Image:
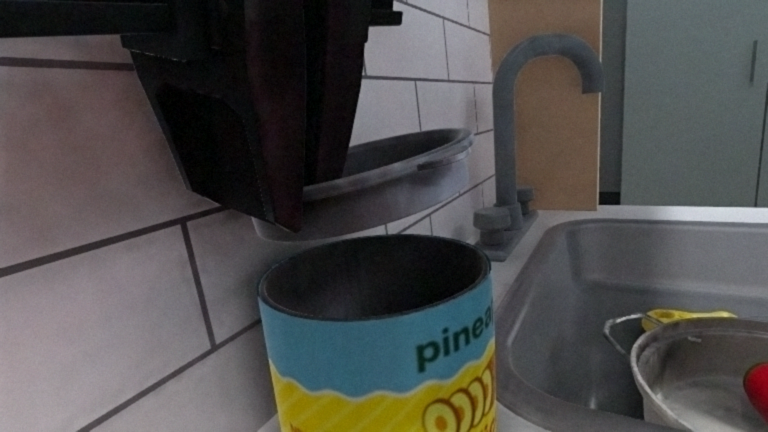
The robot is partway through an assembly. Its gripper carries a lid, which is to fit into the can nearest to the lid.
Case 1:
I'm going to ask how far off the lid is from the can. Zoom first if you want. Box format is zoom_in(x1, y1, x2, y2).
zoom_in(170, 2, 600, 432)
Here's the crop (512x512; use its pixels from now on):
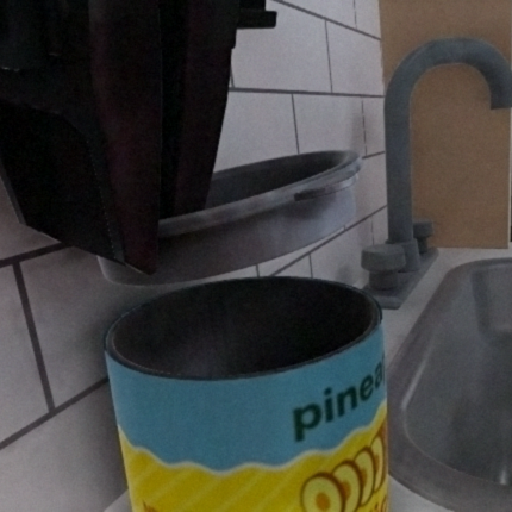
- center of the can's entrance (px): [242, 315]
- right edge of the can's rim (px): [368, 300]
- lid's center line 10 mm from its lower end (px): [218, 194]
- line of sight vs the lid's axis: 77°
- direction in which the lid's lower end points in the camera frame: [0.24, 0.93, 0.27]
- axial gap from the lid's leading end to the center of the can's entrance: 18.8 mm
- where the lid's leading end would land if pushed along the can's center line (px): [237, 311]

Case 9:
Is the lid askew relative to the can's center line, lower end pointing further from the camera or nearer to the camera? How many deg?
2° further

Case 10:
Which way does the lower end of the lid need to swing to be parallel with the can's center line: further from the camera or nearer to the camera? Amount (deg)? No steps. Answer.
2° nearer

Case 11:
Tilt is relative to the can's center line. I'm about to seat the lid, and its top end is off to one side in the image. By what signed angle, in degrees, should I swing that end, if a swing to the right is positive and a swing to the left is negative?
8°
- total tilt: 9°
